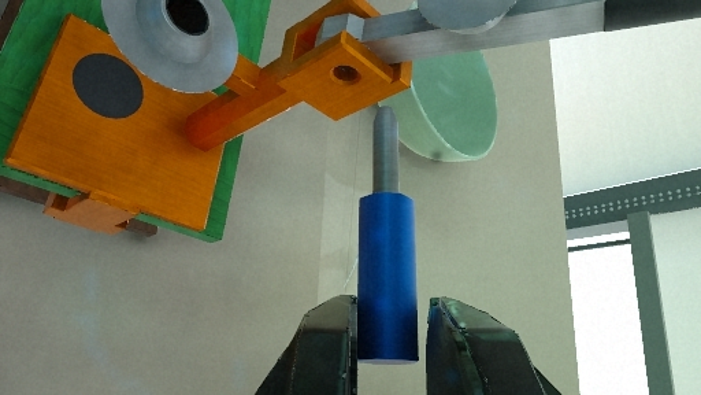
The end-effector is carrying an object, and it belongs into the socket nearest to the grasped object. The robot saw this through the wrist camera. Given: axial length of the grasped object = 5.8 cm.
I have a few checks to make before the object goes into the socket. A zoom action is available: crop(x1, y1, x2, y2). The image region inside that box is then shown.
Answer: crop(300, 10, 510, 220)
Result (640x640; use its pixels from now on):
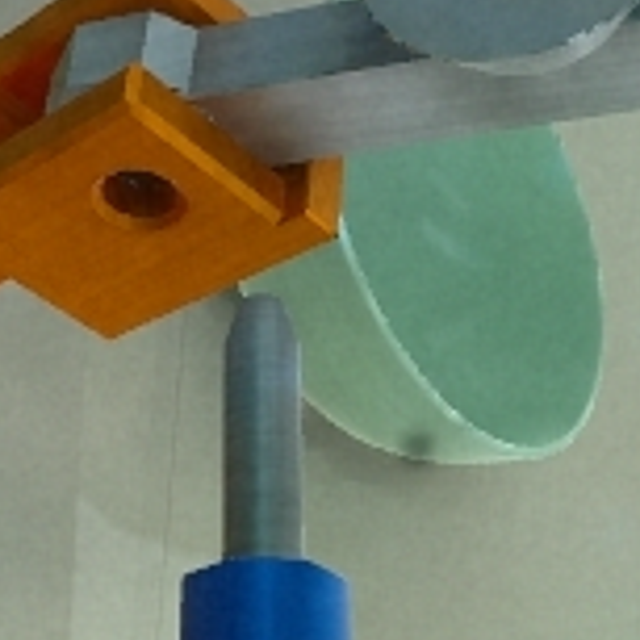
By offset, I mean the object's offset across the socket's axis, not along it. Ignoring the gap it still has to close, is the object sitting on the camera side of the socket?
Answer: Yes
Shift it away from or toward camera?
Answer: Away
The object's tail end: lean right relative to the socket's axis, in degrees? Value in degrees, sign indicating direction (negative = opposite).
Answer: 5
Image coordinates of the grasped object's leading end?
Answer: (261, 303)
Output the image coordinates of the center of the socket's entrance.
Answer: (138, 200)
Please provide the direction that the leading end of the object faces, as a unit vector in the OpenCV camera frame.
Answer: [0.02, -0.92, 0.39]
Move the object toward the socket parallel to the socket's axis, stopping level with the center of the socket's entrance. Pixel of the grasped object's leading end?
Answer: (272, 194)
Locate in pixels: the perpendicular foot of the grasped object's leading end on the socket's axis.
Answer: (124, 307)
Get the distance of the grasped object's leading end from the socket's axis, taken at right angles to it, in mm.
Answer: 11 mm
